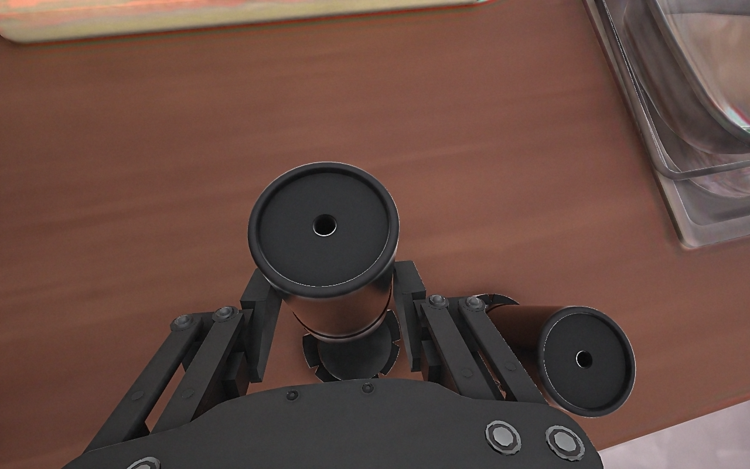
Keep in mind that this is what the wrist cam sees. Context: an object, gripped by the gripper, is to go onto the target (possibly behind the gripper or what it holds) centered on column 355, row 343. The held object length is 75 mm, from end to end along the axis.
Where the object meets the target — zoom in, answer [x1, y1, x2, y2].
[200, 140, 450, 390]
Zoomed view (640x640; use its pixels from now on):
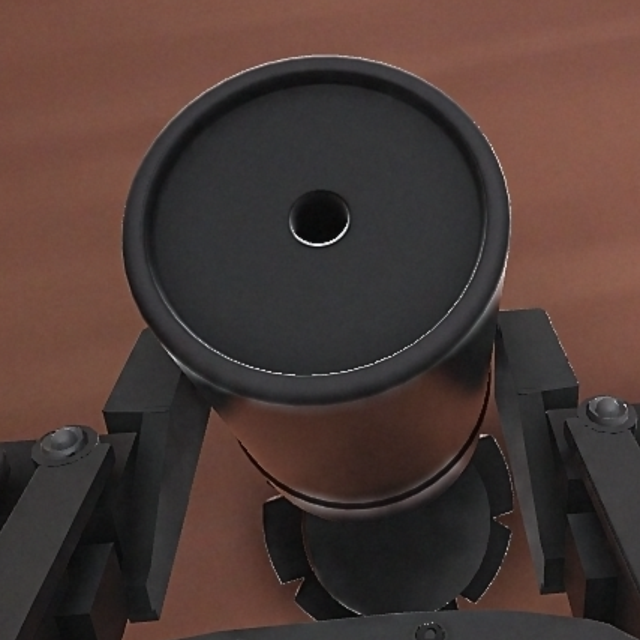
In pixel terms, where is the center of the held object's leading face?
x=365, y=400
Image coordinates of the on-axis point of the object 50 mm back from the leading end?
x=339, y=299
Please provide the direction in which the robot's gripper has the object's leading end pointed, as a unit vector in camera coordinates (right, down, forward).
[-0.02, 0.43, 0.90]
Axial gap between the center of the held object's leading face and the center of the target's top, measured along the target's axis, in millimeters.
Can't tell exactly from nearly end-on: about 0 to 16 mm. A side view would settle it.
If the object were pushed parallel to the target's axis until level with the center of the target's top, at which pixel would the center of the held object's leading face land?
x=365, y=402
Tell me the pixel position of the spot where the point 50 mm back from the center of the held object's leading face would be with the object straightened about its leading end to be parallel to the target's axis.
x=371, y=385
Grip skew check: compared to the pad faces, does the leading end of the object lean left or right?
Right
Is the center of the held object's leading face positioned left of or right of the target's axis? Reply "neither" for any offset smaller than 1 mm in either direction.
Left
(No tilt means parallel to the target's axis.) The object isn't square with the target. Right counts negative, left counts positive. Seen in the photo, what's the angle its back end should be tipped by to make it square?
-5°
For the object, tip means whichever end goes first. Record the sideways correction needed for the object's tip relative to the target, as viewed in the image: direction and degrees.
Left, 5°
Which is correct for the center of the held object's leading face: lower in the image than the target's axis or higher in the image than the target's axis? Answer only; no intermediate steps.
Higher
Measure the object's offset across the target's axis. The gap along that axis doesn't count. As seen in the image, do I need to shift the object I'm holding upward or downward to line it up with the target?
downward
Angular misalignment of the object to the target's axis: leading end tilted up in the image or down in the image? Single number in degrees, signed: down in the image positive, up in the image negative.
13
